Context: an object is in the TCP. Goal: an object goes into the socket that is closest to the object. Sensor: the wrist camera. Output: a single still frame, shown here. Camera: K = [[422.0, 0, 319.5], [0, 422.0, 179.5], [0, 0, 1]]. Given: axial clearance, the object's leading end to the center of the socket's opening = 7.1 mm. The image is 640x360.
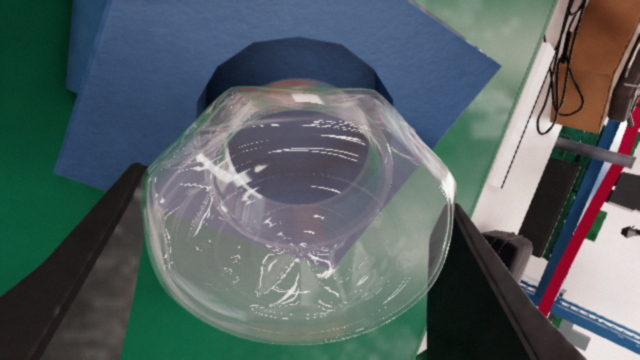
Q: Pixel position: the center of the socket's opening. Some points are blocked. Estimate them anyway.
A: (296, 136)
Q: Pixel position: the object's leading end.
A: (299, 149)
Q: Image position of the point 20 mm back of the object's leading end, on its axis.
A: (300, 190)
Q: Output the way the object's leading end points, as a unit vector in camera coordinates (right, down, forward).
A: [-0.05, -0.57, 0.82]
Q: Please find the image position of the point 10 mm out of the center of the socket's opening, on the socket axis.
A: (299, 154)
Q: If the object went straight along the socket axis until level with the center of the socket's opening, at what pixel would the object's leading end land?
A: (297, 136)
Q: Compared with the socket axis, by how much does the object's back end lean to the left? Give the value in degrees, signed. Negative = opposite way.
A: 3
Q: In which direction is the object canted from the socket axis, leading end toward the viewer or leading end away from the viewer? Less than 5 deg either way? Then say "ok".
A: ok
